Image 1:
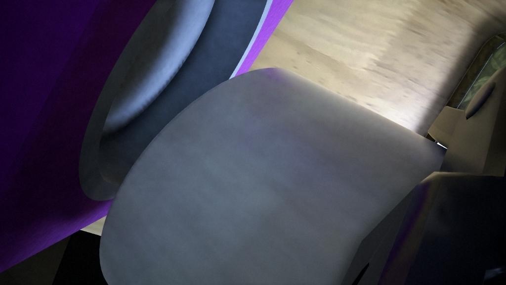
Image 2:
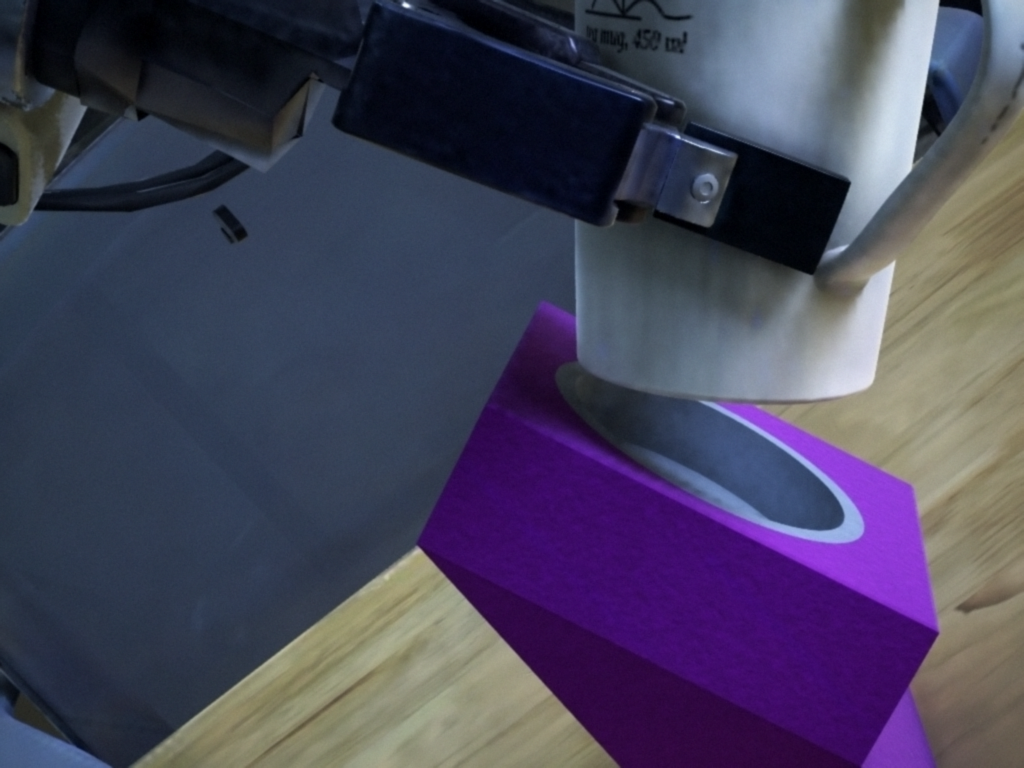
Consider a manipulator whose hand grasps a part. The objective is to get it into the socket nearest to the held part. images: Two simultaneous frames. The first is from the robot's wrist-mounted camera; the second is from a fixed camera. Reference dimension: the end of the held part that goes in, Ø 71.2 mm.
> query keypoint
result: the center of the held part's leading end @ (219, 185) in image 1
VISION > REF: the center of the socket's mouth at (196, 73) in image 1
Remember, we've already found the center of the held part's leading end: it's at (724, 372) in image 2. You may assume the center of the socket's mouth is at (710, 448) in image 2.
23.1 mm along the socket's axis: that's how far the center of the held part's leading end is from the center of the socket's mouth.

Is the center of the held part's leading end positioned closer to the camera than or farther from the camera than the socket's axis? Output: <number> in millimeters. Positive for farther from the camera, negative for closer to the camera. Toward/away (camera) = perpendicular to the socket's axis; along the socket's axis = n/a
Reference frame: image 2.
-20

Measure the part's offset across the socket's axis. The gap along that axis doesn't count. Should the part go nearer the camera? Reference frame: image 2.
No

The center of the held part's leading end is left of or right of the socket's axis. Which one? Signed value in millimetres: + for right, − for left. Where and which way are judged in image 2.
-6

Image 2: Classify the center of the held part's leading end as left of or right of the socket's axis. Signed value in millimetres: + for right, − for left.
-6

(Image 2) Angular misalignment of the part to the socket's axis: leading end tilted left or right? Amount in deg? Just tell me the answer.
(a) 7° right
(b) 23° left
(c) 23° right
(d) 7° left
c
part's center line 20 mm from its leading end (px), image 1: (276, 236)
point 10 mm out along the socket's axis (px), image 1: (226, 94)
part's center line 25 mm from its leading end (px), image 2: (732, 265)
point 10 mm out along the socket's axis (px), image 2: (729, 413)
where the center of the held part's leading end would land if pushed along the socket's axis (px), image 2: (678, 457)
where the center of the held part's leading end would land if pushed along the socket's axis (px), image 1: (149, 134)

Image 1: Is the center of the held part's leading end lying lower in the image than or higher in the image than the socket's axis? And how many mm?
21 mm lower

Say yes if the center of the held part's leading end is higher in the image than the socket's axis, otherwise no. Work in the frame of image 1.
no
